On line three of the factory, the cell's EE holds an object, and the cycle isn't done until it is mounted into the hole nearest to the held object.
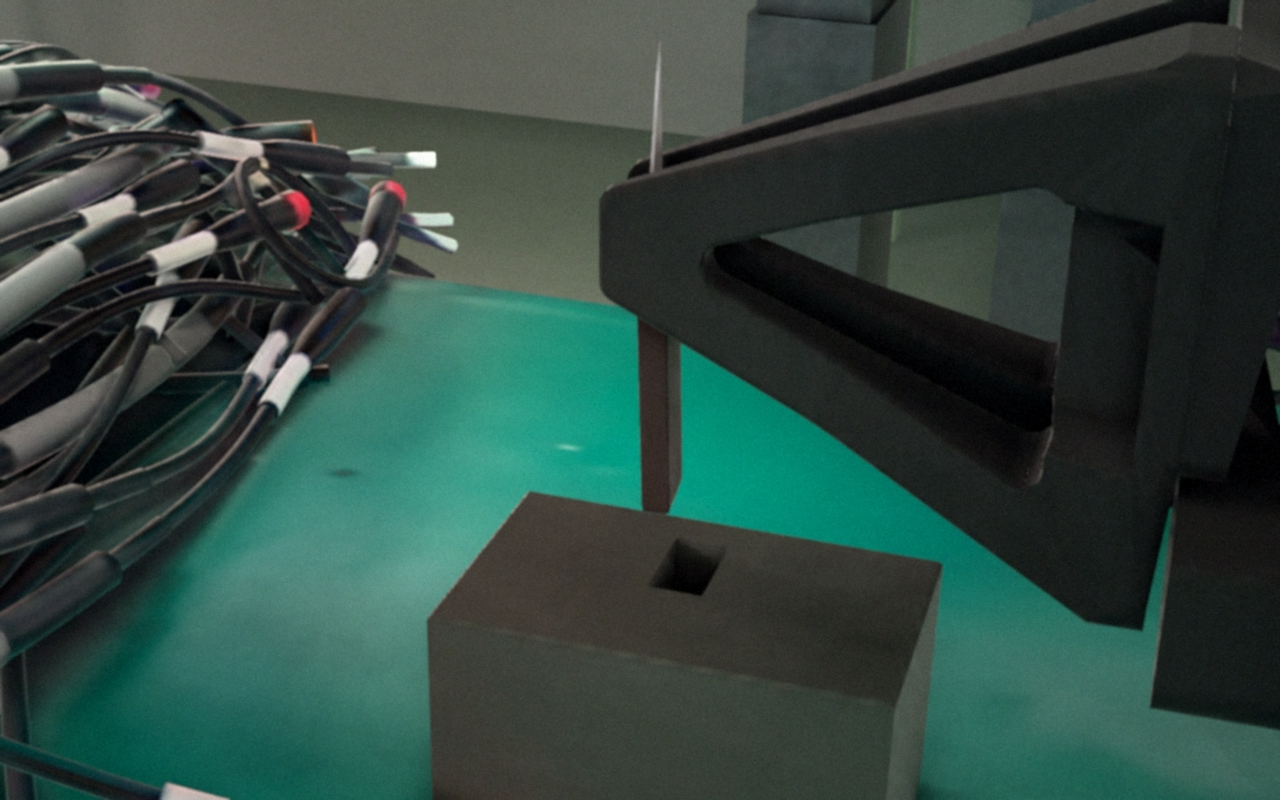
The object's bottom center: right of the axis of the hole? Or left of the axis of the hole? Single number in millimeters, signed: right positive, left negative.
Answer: -4.1

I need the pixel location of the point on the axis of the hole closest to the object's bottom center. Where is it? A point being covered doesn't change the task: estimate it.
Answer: (691, 503)

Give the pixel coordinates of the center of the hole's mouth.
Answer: (689, 566)

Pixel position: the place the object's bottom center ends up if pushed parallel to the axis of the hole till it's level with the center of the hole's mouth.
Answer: (660, 562)

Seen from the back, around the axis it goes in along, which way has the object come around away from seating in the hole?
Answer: Counterclockwise

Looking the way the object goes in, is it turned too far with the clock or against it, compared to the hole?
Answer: Against it

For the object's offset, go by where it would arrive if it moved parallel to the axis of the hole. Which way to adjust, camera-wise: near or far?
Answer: Near.

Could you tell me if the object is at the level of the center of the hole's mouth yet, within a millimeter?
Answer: No

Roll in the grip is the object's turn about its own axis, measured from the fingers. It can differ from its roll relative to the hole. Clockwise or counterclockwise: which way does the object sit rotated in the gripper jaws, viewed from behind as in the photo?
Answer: Counterclockwise

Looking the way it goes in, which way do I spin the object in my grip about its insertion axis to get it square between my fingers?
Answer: Clockwise

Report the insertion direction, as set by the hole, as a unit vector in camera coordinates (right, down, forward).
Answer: [-0.02, 0.90, 0.43]

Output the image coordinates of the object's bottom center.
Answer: (662, 500)

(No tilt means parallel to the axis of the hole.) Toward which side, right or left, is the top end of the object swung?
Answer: left

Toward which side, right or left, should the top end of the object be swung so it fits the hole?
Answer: right

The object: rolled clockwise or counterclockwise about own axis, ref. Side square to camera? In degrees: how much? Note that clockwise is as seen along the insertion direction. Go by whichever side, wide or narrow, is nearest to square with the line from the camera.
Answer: Clockwise, 11°

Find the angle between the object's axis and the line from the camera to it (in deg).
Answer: 62°

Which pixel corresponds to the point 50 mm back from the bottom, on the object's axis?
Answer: (656, 155)

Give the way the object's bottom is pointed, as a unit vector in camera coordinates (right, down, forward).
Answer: [0.02, 0.91, 0.42]

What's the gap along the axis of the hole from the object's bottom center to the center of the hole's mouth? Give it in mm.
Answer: 10.0 mm
